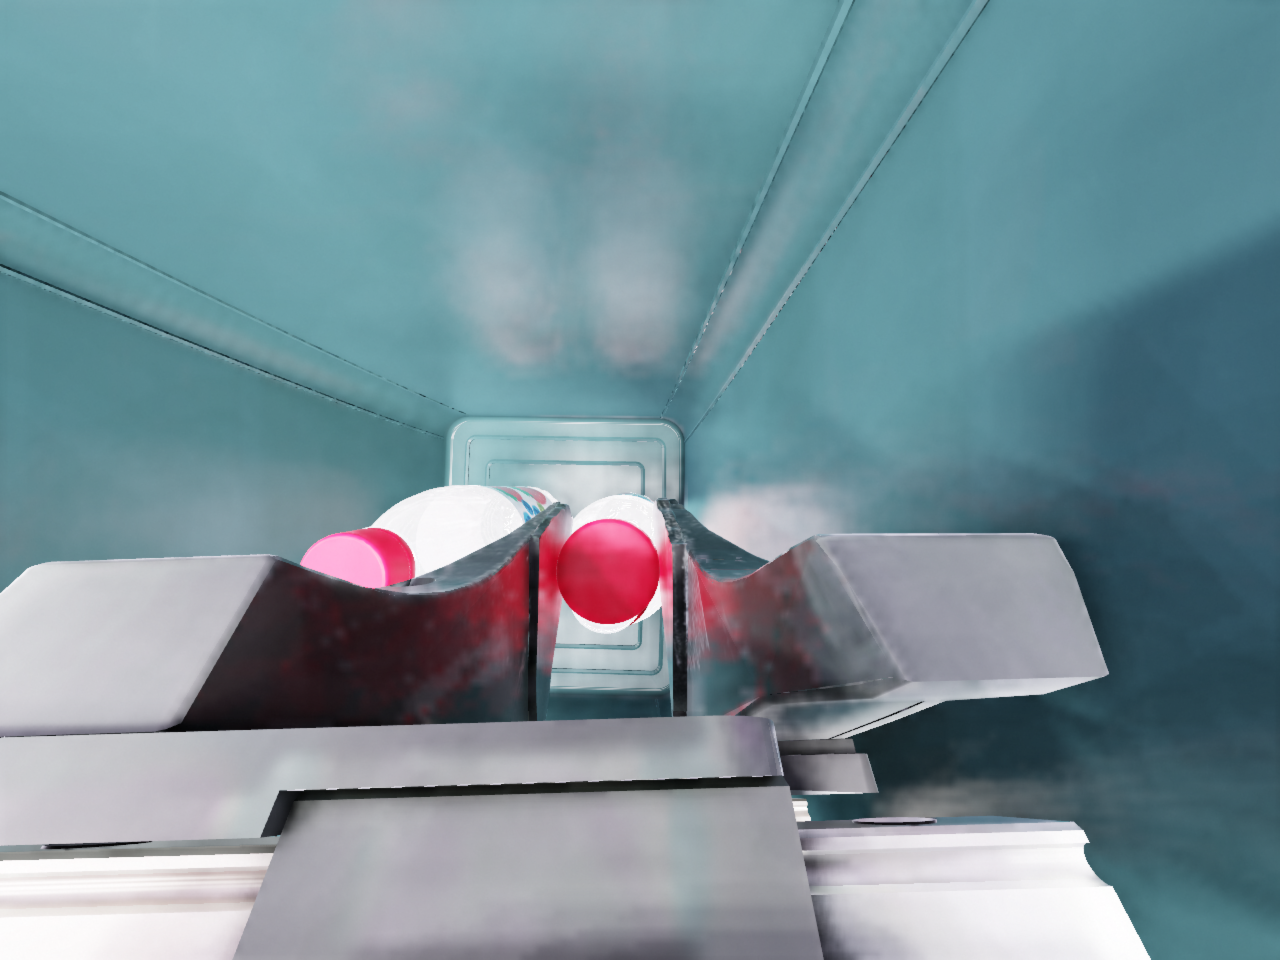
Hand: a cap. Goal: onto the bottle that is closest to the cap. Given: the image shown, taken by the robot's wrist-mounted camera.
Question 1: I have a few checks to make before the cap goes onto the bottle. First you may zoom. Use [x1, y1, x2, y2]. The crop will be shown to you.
[490, 440, 740, 690]
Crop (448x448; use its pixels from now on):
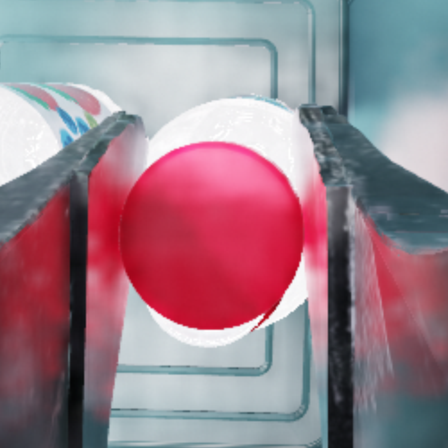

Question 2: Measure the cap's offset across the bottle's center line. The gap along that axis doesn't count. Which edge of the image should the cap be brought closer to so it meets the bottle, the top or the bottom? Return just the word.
bottom

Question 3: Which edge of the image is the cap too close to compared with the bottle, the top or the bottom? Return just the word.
top

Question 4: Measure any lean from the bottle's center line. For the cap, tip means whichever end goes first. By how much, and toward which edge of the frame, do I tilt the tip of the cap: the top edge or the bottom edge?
5.2° toward the top edge

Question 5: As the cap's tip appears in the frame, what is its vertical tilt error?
Tip tilted down
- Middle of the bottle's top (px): (207, 281)
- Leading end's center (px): (217, 227)
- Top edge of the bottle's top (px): (207, 214)
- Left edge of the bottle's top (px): (140, 281)
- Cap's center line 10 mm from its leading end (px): (212, 233)
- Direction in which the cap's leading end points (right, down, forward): [0.02, 0.12, 0.99]
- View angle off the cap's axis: 7.4°
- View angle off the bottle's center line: 15.7°
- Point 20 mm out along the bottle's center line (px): (194, 314)
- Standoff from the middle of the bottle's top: 3.2 mm
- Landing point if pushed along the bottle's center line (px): (219, 223)
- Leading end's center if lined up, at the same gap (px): (205, 286)
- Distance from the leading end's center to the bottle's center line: 10.9 mm
